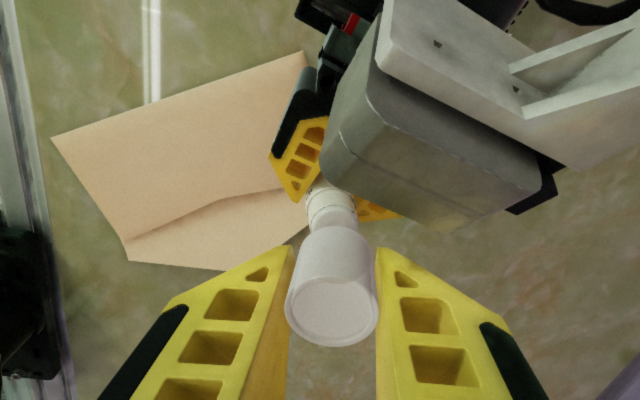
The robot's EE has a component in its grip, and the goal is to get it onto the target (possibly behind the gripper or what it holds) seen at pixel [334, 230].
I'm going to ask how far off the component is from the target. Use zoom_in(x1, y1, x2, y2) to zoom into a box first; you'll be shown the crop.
zoom_in(240, 110, 440, 310)
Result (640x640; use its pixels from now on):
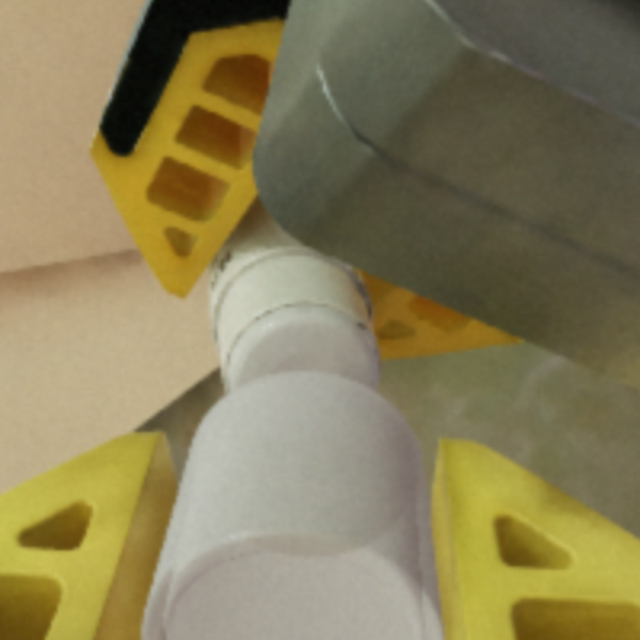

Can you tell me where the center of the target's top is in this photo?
[303, 385]

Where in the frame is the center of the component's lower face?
[305, 471]

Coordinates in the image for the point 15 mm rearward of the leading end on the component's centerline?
[298, 564]

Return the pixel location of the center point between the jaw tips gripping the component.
[301, 471]

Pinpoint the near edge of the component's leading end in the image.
[290, 369]

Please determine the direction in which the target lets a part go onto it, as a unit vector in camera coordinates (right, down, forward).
[-0.04, -0.43, 0.90]

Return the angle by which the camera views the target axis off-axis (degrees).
31

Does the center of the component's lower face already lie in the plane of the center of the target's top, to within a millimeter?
no

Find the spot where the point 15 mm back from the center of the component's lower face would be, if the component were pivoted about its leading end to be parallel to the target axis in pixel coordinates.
[319, 565]

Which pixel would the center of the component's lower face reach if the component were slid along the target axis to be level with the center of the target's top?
[287, 347]

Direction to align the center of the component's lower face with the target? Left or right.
right

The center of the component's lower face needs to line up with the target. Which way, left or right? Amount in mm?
1.3 mm right

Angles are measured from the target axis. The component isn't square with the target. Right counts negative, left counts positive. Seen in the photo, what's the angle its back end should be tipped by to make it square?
-8°

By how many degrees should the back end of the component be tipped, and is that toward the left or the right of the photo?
8°, toward the right.

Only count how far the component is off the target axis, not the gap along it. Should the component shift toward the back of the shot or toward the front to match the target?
Toward the back

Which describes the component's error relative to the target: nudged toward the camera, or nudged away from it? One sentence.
It's nudged toward the camera.
